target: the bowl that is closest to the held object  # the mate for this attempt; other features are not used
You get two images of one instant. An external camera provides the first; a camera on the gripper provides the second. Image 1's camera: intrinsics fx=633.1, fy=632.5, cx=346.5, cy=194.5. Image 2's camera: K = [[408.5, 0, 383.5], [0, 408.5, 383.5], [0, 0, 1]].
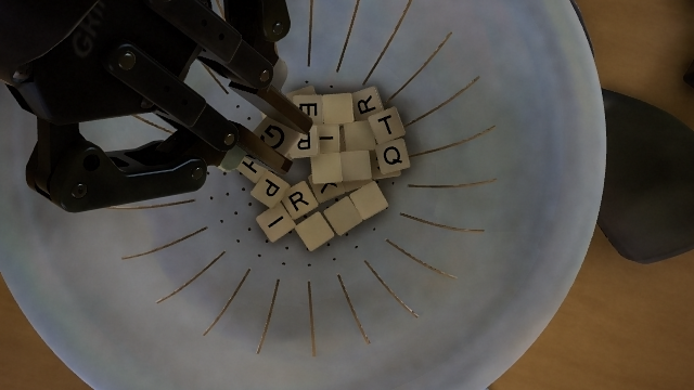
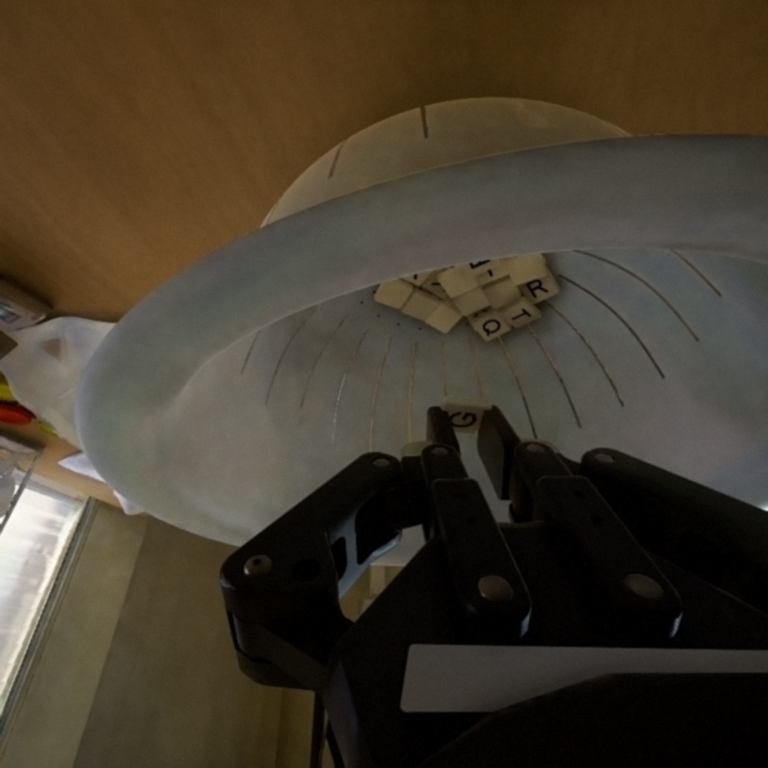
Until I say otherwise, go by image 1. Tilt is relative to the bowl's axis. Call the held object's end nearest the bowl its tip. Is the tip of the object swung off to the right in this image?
Yes.
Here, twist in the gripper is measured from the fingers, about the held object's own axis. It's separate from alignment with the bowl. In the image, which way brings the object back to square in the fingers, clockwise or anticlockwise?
anticlockwise
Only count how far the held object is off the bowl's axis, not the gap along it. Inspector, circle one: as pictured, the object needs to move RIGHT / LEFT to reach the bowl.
Right
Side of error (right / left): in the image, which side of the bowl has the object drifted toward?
Left
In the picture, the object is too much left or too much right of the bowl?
Too much left
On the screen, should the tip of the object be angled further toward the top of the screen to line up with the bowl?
Yes
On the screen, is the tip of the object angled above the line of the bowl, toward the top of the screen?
No
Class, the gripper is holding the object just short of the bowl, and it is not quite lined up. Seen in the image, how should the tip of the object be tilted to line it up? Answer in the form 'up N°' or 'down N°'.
up 3°
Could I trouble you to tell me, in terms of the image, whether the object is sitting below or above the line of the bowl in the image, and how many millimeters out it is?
Above, 1.0 mm
